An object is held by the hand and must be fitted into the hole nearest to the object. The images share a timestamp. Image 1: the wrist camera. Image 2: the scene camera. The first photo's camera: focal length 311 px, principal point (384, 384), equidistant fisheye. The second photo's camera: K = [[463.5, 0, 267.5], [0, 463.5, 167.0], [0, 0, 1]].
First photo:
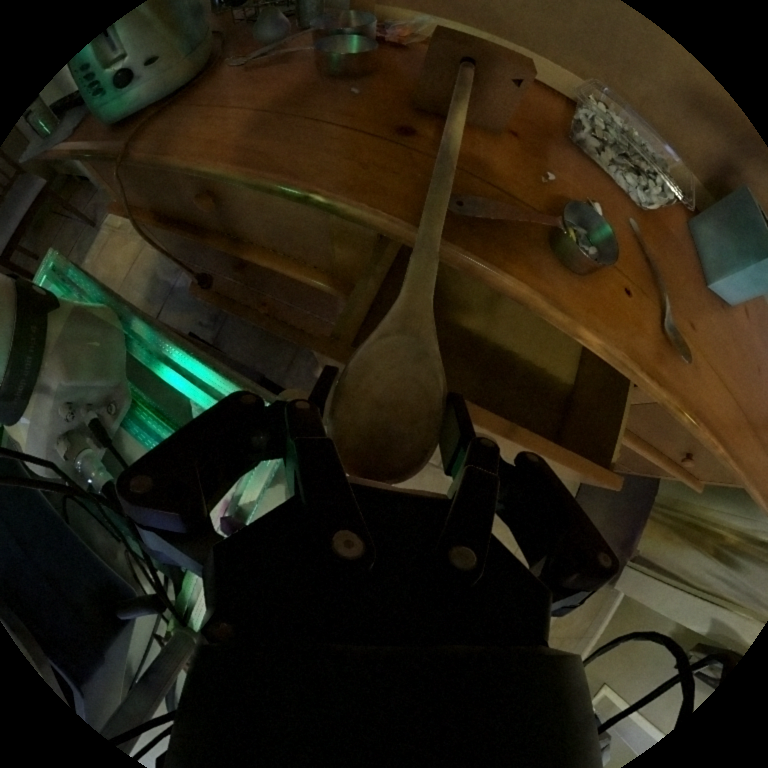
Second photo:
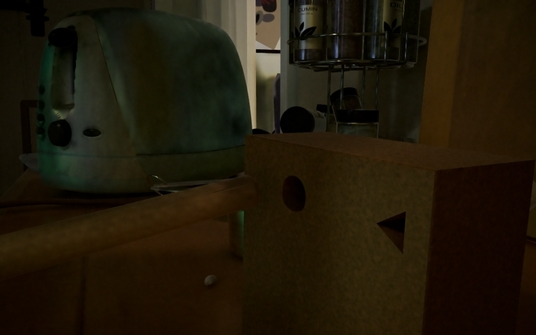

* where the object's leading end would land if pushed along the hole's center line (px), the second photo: (293, 185)
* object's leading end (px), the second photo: (255, 190)
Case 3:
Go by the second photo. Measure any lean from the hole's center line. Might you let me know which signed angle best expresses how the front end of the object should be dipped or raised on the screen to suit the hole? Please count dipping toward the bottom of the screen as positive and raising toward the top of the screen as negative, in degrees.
+7.4°
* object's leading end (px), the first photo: (467, 65)
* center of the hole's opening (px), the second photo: (293, 194)
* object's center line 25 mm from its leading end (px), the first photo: (464, 78)
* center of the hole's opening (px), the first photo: (467, 62)
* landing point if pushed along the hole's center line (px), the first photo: (468, 60)
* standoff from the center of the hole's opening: 15 mm
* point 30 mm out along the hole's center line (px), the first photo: (466, 74)
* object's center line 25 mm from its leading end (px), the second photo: (183, 208)
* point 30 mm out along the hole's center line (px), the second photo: (213, 204)
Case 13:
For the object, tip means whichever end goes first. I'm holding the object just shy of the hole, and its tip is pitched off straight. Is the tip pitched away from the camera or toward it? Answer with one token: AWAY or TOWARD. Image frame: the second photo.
TOWARD
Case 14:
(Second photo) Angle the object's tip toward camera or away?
away
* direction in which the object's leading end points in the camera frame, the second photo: [0.84, -0.20, 0.50]
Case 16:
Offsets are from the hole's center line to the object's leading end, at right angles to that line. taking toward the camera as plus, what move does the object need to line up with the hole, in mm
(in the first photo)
-3 mm
